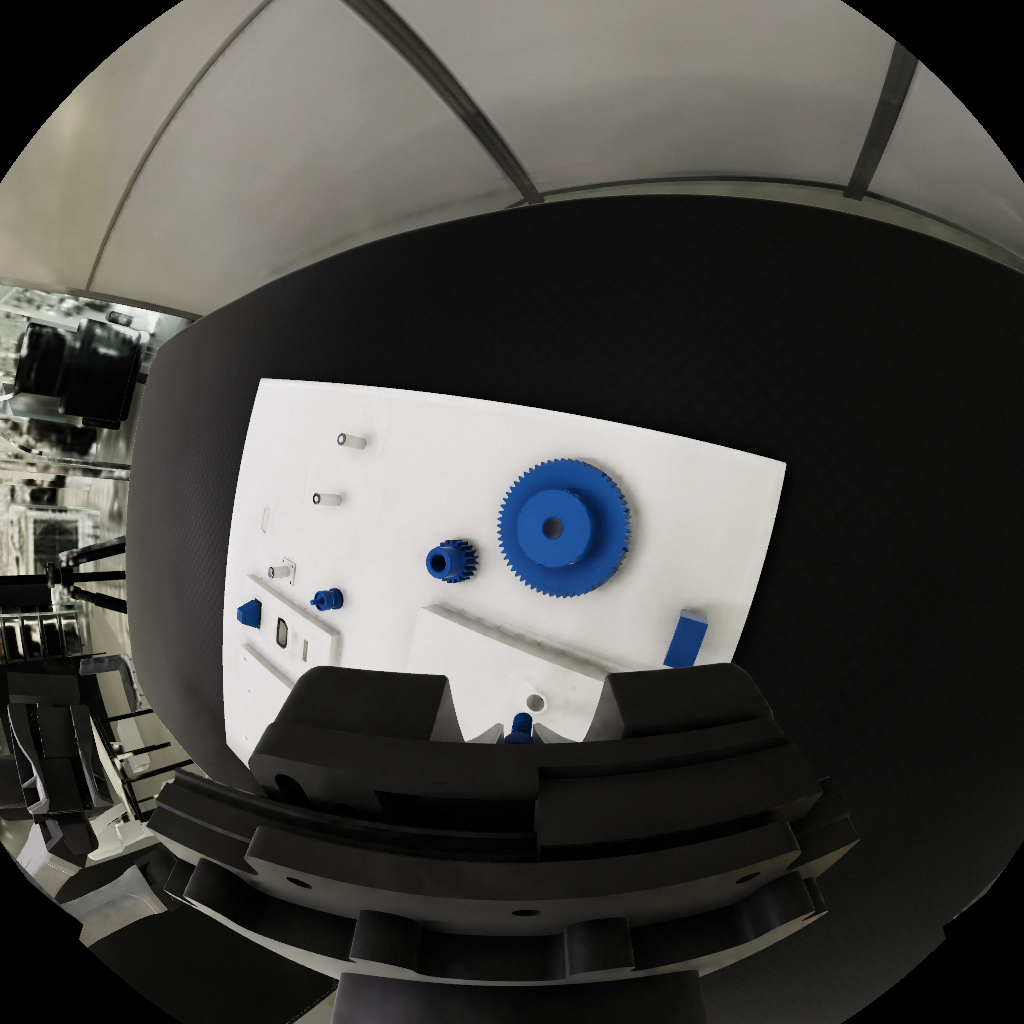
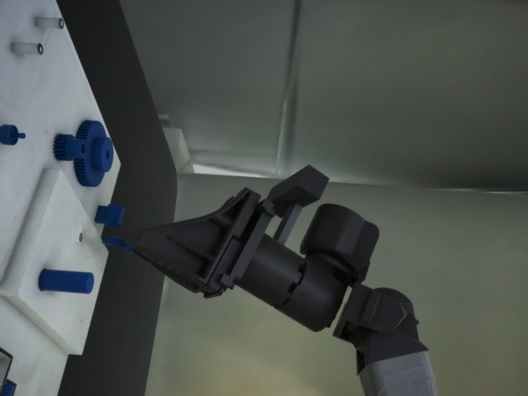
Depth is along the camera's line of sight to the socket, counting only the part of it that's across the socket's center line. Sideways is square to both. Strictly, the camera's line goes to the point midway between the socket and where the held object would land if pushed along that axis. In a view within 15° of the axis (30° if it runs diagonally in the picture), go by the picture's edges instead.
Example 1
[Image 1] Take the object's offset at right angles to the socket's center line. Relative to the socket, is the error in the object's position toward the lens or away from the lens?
Toward the lens
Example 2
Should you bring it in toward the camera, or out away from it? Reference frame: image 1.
Out away from it
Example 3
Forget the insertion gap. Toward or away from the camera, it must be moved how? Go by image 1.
Away from the camera
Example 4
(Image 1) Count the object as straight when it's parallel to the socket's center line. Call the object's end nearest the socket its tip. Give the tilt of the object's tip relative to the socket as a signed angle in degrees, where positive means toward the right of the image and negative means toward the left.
-17°
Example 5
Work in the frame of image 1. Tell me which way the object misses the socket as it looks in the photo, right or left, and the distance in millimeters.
Right, 1.4 millimeters
